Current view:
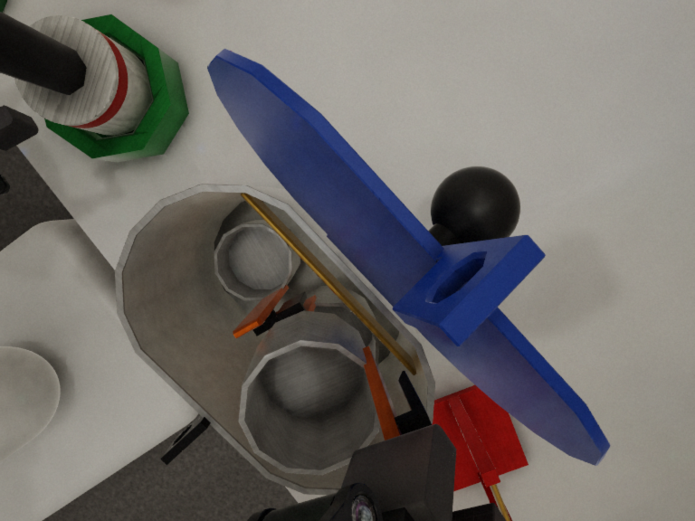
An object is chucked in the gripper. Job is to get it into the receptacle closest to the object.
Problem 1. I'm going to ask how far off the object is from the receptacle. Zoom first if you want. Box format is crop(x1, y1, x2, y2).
crop(170, 121, 570, 521)
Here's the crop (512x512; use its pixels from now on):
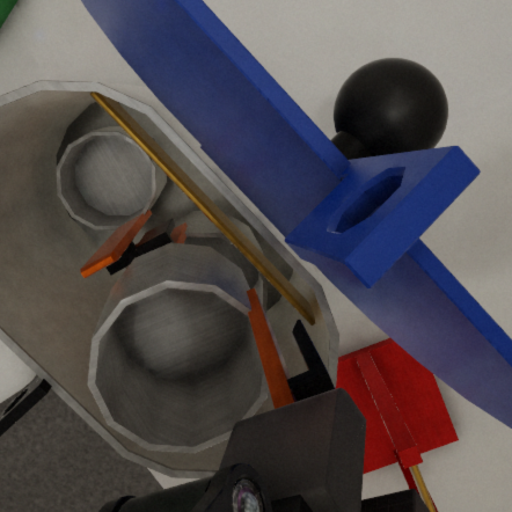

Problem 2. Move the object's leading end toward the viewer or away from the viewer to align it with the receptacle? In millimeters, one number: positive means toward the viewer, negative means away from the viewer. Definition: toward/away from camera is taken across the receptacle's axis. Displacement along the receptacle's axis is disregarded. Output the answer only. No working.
-19.5

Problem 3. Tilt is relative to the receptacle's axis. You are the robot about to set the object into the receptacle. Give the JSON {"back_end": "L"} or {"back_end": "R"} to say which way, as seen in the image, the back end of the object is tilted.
{"back_end": "R"}

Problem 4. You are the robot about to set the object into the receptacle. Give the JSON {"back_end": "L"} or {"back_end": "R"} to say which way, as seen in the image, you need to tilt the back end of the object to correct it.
{"back_end": "L"}

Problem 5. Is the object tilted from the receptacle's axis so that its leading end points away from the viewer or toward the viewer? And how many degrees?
away, 2°

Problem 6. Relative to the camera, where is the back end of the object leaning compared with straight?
Toward the camera

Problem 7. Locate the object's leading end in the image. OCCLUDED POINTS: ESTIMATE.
[182, 314]

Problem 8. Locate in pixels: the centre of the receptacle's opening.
[202, 295]

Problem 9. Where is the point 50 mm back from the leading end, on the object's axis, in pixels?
[180, 399]

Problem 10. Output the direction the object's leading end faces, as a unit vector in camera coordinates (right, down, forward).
[-0.07, -0.14, 0.99]

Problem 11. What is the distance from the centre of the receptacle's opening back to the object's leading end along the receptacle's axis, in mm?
69.9 mm

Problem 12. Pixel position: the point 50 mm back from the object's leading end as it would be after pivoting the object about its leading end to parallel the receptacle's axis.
[160, 401]

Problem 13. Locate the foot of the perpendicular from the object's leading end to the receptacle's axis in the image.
[188, 373]

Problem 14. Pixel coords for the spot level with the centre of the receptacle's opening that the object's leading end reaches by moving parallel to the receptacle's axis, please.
[198, 251]
